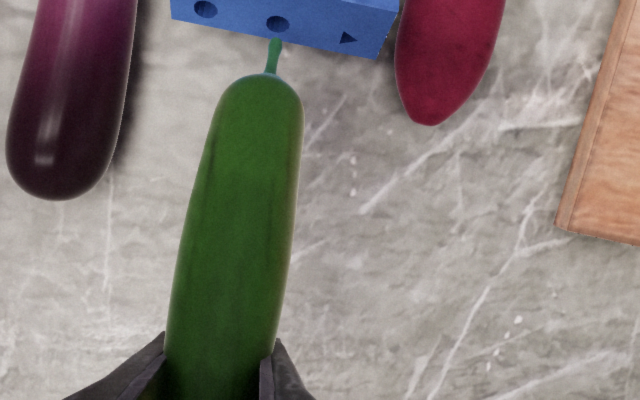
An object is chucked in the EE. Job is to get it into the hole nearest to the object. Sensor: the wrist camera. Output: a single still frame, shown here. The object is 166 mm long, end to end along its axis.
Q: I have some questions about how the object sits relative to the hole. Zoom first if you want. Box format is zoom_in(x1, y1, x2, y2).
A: zoom_in(190, 0, 330, 140)
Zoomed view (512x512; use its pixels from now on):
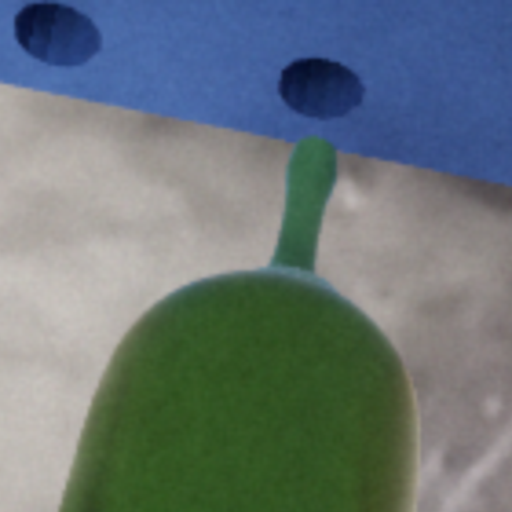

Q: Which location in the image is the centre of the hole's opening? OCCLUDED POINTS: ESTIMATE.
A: (320, 89)

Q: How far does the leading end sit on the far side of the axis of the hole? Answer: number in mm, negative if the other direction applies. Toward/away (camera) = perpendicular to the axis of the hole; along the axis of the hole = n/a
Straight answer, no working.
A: -4.9

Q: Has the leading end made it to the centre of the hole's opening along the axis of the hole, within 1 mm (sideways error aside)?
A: No

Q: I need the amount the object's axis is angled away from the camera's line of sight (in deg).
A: 36°

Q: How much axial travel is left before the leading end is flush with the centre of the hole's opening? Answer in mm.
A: 11.9 mm

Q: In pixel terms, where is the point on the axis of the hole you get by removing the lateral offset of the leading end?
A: (305, 186)

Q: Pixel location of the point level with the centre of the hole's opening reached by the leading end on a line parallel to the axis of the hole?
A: (329, 56)

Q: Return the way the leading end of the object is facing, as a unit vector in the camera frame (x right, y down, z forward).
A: [0.06, -0.78, 0.62]

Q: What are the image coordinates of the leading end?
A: (314, 154)

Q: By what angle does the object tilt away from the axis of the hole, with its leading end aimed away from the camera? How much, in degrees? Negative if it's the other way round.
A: 15

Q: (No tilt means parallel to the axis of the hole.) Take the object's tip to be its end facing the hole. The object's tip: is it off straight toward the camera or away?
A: Away, by 15°.
